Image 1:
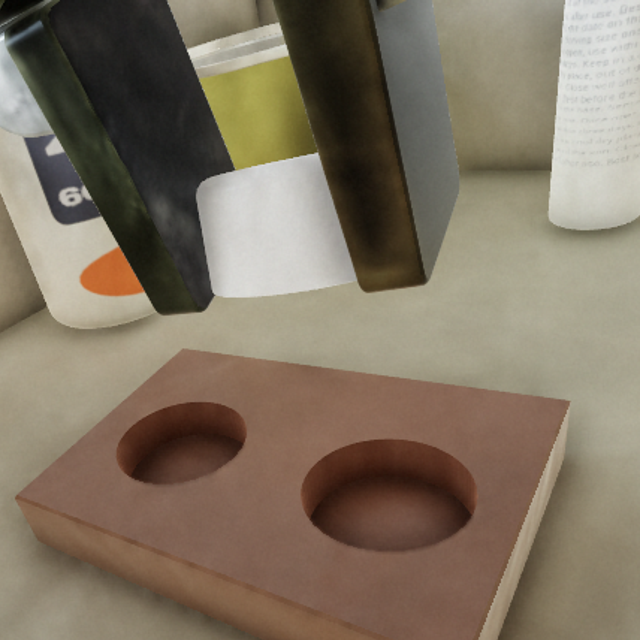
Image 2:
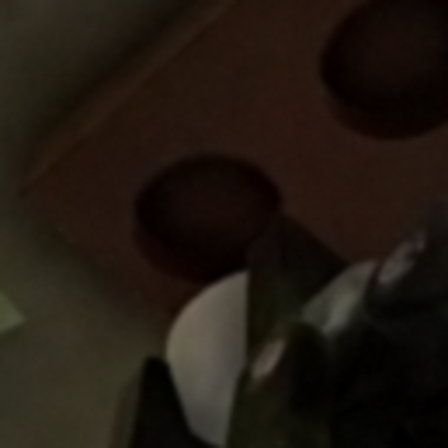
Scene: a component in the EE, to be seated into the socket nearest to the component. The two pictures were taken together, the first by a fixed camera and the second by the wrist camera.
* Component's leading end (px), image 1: (304, 276)
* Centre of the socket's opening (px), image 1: (385, 489)
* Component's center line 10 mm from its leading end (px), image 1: (294, 195)
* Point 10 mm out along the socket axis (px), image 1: (380, 439)
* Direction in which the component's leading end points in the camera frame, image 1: [0.18, 0.92, 0.34]
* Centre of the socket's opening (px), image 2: (207, 221)
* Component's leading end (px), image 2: (249, 331)
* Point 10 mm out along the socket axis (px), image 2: (207, 257)
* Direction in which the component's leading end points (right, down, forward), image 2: [-0.27, -0.72, 0.64]
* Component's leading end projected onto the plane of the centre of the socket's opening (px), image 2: (241, 191)
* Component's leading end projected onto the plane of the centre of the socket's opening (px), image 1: (336, 479)
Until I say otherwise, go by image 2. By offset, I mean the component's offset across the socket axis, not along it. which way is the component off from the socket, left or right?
right
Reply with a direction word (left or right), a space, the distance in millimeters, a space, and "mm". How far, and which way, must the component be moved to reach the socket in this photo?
left 5.8 mm
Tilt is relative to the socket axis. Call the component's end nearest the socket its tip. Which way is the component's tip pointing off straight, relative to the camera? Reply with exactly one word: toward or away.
toward
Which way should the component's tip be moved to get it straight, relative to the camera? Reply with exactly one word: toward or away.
away
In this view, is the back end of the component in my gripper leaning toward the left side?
No
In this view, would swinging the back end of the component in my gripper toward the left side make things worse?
No
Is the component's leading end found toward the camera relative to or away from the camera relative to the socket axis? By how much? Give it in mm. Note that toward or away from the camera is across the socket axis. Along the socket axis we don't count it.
5.6 mm toward
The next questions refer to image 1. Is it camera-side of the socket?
No.
